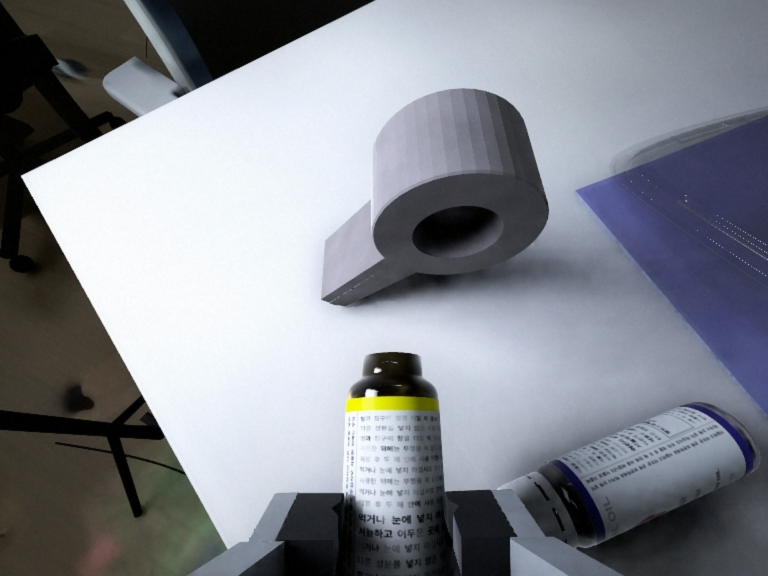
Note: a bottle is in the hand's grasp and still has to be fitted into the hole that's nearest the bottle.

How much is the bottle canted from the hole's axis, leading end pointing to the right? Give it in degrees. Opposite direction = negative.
+1.2
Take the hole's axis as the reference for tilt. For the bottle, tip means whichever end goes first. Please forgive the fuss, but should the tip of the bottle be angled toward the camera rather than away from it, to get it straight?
No
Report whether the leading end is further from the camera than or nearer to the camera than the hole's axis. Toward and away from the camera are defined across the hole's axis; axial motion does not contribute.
further
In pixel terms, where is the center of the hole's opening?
(456, 235)
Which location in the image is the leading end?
(391, 358)
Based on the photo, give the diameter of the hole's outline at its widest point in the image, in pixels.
92
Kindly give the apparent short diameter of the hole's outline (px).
50
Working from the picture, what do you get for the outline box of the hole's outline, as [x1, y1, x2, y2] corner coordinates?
[412, 206, 503, 257]
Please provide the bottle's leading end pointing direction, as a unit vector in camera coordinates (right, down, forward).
[0.00, -0.92, 0.39]
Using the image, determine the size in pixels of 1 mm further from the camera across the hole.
1.9
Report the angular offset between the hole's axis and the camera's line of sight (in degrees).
56.3
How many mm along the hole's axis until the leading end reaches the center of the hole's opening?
35.9 mm
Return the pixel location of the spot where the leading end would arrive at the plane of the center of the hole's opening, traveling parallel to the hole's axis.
(388, 246)
